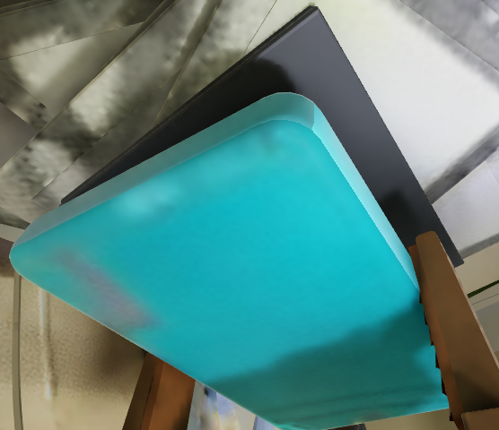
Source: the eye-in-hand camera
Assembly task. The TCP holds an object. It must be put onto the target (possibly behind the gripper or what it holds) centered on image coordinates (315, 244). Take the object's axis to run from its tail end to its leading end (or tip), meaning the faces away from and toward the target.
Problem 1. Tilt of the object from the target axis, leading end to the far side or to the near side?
far side
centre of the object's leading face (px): (290, 304)
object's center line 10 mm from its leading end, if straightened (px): (299, 341)

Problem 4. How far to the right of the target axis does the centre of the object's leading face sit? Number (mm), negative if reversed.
-11.3

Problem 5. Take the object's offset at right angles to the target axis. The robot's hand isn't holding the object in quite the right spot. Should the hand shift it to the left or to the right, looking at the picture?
It should shift it to the right.

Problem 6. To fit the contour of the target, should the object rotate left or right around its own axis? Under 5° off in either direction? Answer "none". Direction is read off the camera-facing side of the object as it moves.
none

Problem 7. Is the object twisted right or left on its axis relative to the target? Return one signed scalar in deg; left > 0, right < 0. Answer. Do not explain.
-1
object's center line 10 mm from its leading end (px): (288, 339)
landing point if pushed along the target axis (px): (277, 251)

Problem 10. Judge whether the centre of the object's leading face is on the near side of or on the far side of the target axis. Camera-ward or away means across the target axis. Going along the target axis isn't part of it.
near side

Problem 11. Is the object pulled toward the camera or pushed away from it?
pulled

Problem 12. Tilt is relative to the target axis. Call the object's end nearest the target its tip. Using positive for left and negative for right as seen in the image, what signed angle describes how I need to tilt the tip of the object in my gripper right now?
14°
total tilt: 17°
